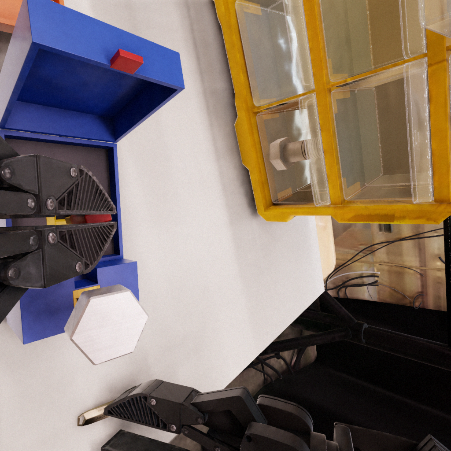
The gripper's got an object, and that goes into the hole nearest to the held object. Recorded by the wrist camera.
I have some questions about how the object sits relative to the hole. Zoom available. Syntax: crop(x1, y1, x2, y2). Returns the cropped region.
crop(30, 160, 130, 260)
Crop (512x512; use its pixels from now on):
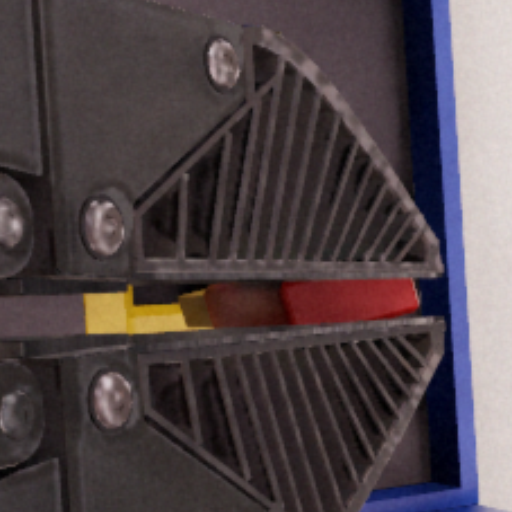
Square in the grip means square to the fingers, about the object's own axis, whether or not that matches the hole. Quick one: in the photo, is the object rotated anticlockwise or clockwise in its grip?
It's rotated anticlockwise in its grip.
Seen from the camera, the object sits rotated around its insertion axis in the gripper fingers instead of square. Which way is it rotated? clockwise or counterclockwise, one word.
counterclockwise
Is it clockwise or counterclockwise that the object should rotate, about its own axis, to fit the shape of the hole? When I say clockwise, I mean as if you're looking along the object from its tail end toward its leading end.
Clockwise
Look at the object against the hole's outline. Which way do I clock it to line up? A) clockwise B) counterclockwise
A
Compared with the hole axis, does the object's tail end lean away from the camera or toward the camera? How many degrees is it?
Away, 1°
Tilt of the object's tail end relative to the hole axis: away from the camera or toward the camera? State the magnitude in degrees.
Away, 1°
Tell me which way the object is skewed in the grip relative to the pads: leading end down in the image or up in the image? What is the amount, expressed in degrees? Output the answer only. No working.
0°
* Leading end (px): [224, 301]
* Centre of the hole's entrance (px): [184, 283]
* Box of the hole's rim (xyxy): [125, 255, 239, 313]
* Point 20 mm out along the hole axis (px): [232, 283]
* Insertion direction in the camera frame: [-0.71, -0.02, 0.71]
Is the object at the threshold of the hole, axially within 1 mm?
No
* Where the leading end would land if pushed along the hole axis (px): [186, 300]
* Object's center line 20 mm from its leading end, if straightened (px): [278, 302]
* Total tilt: 1°
